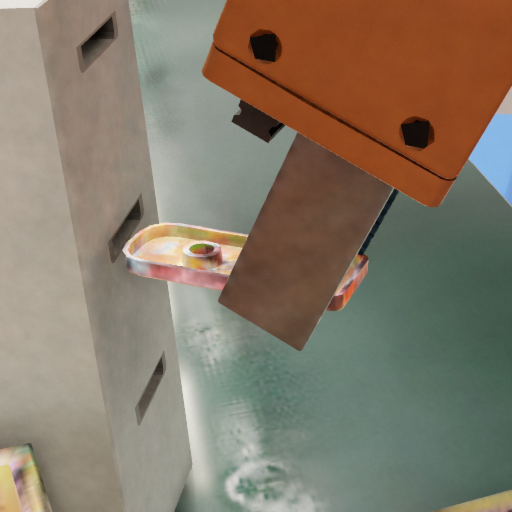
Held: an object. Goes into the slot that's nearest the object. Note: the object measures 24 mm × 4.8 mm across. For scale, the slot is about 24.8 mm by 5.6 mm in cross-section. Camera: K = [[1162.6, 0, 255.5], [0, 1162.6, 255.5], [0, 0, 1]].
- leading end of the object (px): (133, 245)
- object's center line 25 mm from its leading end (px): (219, 260)
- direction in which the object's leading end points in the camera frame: [-0.93, -0.16, 0.34]
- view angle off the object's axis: 64°
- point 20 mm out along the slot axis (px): (197, 229)
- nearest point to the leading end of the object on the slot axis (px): (146, 228)
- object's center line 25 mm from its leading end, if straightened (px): (225, 246)
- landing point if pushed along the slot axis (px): (113, 244)
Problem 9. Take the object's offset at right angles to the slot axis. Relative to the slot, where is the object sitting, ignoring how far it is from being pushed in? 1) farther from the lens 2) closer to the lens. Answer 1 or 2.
2
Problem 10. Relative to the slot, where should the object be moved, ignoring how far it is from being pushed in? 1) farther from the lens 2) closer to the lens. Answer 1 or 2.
1
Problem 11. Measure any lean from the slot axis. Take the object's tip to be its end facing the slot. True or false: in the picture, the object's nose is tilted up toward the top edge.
True
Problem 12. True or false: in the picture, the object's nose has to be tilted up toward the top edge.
False
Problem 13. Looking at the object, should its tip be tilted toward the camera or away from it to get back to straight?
toward
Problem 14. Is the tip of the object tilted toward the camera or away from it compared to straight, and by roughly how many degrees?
Away from the camera, 8°
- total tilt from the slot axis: 11°
